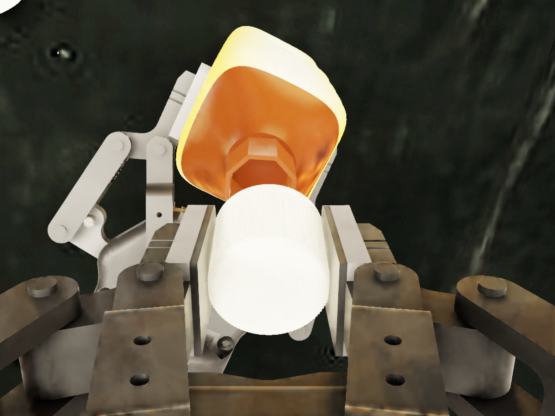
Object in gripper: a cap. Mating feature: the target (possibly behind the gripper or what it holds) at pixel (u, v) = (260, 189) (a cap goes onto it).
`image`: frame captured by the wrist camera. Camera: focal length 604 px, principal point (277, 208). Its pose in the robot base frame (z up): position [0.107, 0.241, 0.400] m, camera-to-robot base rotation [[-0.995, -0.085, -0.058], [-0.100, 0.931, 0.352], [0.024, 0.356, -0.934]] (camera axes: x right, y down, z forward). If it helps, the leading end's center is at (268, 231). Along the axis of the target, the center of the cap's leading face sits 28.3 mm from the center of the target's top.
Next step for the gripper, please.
Tilt the cap's rear end 9 deg closer to the camera, pivoting on its leading end. Move the cap 2.4 mm left and 2.3 mm closer to the camera. Then push it straight on.
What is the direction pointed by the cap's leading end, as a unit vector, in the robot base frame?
[0.01, -0.16, -0.99]
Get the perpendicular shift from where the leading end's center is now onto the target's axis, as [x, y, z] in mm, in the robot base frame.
[2.6, -2.0, 0.0]
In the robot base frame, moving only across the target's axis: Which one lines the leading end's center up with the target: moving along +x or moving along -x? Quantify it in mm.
+x, 2.6 mm
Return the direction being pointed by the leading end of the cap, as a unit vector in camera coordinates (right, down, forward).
[-0.02, -0.50, 0.87]
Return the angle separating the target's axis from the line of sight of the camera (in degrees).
19 deg
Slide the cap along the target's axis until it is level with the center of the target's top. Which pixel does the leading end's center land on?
(267, 196)
